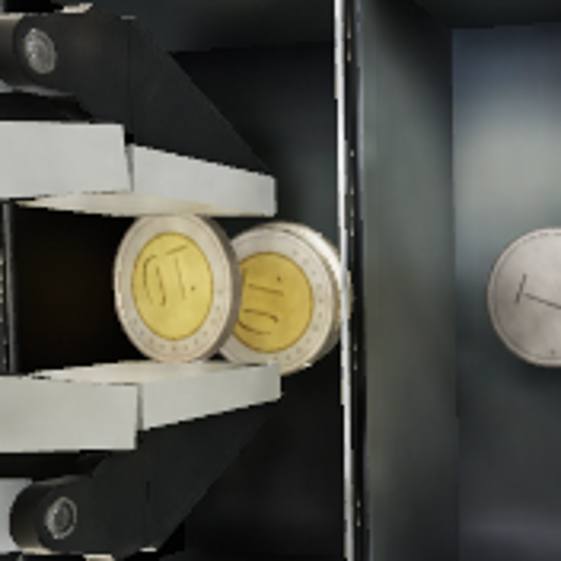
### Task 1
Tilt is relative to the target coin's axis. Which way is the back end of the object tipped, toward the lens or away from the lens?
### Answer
Away from the lens
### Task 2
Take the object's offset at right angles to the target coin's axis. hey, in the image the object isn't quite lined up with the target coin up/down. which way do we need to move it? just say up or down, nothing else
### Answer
down
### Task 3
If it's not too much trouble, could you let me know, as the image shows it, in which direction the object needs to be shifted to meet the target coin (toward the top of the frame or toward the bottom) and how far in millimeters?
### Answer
Toward the bottom of the frame, 2.3 mm
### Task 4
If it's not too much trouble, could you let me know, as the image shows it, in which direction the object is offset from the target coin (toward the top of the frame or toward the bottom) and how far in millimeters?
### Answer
Toward the top of the frame, 2.3 mm
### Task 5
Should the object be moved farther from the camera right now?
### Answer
No
